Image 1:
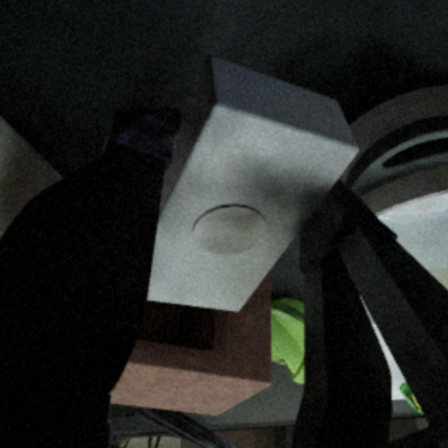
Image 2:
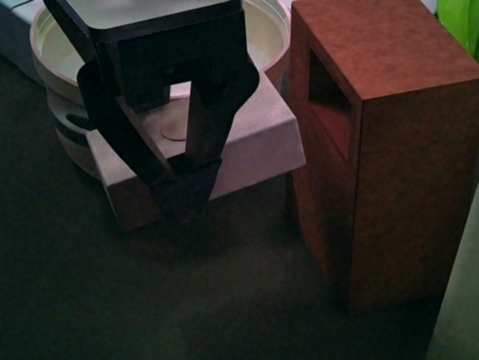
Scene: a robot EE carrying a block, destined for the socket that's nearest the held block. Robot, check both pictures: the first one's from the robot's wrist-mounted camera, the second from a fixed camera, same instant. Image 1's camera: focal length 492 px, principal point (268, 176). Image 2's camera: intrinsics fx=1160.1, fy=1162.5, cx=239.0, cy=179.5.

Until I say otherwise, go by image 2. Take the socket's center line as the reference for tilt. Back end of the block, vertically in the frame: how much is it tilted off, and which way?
9°, down
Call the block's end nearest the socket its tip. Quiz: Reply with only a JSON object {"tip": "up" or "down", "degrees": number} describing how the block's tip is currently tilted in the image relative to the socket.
{"tip": "up", "degrees": 9}
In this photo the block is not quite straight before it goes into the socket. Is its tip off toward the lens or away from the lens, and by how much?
Toward the lens, 6°
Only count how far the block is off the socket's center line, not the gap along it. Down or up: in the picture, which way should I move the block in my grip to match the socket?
up
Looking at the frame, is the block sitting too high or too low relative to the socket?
Too low
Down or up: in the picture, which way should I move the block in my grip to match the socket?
up
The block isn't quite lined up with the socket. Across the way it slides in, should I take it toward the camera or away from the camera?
toward
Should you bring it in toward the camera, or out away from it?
In toward the camera
